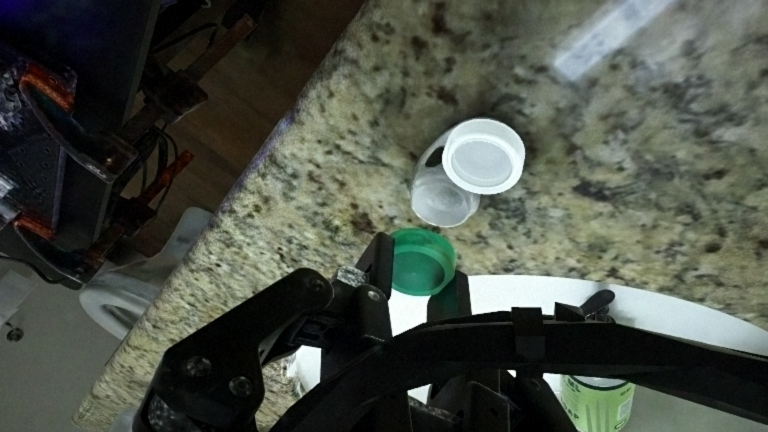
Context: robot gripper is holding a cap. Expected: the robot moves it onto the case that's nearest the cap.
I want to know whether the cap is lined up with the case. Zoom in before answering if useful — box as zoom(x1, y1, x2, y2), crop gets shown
zoom(350, 150, 490, 290)
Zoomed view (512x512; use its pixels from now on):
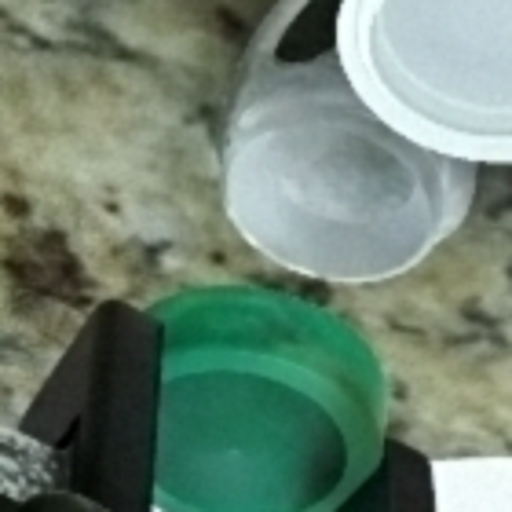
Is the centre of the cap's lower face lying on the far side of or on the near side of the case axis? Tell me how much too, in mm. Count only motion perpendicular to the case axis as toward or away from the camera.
Far side, 2 mm
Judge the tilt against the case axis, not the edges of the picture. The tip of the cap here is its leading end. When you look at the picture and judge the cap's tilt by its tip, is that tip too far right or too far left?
The tip is too far left.
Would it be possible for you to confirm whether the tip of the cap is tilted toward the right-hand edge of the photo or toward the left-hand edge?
It is tilted toward the left-hand edge.
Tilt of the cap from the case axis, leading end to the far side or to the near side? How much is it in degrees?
Far side, 5°
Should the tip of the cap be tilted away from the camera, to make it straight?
No
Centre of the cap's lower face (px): (247, 385)
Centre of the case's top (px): (327, 204)
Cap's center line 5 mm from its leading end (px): (241, 418)
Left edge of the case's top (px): (218, 167)
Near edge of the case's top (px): (354, 126)
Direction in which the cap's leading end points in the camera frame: [0.17, -0.67, 0.72]
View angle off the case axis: 46°
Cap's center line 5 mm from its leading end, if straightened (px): (235, 419)
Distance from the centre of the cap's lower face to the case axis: 3 mm
